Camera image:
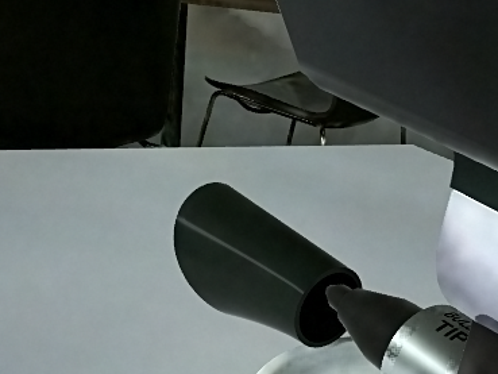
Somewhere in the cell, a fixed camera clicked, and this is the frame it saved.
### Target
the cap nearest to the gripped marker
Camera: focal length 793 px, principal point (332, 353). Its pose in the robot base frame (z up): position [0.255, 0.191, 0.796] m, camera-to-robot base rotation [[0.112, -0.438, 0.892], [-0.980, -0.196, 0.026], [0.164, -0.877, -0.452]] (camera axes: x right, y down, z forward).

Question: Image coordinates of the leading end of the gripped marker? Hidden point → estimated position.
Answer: (328, 289)
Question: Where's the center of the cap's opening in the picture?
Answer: (329, 308)
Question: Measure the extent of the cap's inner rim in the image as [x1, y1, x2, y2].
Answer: [299, 272, 358, 342]
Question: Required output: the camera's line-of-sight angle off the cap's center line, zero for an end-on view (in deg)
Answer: 50
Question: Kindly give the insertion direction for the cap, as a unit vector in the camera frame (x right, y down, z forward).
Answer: [-0.64, -0.45, 0.62]
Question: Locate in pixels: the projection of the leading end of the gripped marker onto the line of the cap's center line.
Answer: (356, 325)
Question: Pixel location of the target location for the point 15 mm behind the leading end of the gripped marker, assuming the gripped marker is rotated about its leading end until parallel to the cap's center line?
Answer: (393, 330)
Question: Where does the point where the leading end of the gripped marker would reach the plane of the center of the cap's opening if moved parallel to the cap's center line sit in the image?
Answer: (301, 271)
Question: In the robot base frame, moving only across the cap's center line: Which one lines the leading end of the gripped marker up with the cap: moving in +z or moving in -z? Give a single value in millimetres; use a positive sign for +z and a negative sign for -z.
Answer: -8
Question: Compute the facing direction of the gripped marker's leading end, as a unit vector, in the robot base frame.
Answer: [0.75, 0.66, -0.02]
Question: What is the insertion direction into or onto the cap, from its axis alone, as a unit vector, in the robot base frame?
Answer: [0.68, 0.73, 0.01]
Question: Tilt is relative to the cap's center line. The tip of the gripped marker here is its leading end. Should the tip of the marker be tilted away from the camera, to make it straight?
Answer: No
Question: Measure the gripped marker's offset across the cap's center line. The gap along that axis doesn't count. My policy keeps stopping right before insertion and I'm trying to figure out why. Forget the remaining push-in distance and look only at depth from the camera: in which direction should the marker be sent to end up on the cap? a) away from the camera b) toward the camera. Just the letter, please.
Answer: a
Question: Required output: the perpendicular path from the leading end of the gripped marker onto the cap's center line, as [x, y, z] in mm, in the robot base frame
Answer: [5.9, -5.4, -7.9]
